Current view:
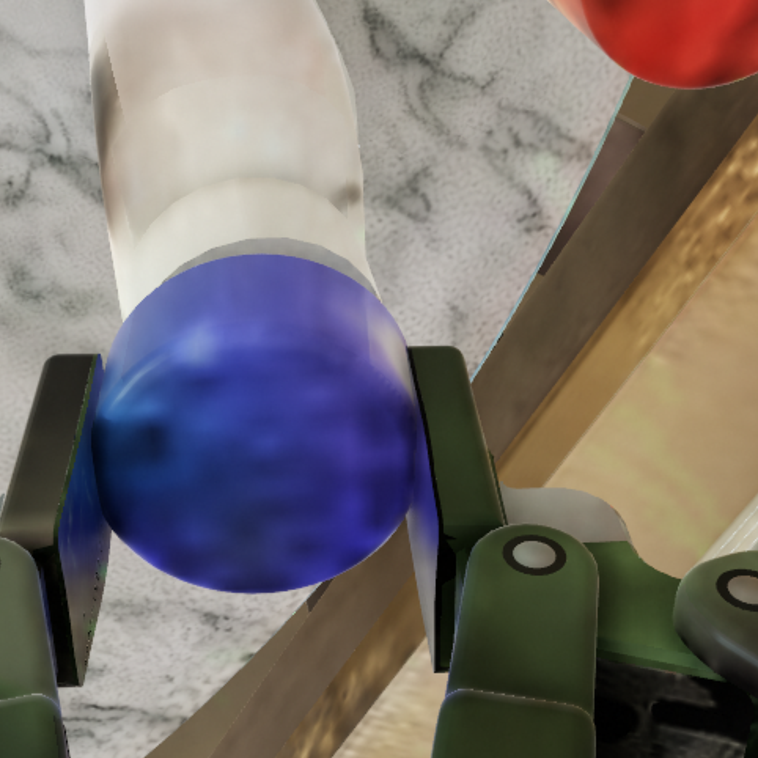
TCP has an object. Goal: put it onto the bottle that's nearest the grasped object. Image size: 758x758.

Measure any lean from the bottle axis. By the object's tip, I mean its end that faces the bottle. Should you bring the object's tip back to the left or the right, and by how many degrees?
The left, 7.6°
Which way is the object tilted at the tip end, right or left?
Right
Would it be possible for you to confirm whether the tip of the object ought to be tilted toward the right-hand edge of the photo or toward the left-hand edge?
It ought to be tilted toward the left-hand edge.
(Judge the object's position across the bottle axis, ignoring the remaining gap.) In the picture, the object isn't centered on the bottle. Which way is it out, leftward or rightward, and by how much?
Leftward, 1.0 mm
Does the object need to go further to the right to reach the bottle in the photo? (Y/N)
Y
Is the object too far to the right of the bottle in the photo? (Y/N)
N
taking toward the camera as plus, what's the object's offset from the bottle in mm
+3.3 mm
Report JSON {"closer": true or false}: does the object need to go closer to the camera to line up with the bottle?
{"closer": false}
